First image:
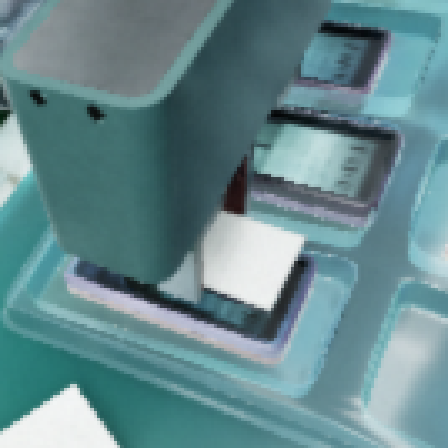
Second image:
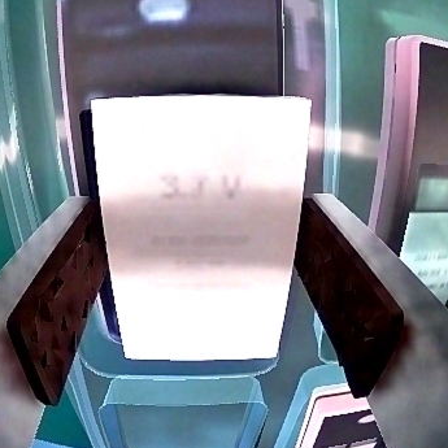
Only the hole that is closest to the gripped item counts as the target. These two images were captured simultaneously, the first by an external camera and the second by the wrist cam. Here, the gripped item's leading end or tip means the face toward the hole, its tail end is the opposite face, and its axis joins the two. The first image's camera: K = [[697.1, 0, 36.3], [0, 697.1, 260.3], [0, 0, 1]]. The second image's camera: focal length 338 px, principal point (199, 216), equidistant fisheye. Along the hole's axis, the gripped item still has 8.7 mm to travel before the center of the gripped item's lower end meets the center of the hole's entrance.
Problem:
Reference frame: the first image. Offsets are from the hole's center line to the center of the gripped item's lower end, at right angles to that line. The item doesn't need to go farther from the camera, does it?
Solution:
No, it doesn't.
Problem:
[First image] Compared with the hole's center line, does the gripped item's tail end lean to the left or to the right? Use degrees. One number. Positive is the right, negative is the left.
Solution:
1.7
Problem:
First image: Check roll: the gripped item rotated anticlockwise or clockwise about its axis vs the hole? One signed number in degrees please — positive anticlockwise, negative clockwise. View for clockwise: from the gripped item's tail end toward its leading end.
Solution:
-2.0
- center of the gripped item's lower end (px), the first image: (214, 252)
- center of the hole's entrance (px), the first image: (215, 276)
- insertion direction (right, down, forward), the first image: [0.23, 0.55, 0.80]
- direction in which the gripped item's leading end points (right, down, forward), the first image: [0.20, 0.58, 0.79]
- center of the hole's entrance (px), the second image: (177, 240)
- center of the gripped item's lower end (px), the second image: (201, 245)
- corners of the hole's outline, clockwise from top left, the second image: (77, 109), (267, 99), (256, 337), (116, 337)
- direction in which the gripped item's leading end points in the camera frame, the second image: [-0.01, -0.41, 0.91]
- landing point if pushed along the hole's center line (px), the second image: (201, 229)
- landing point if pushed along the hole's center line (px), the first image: (214, 263)
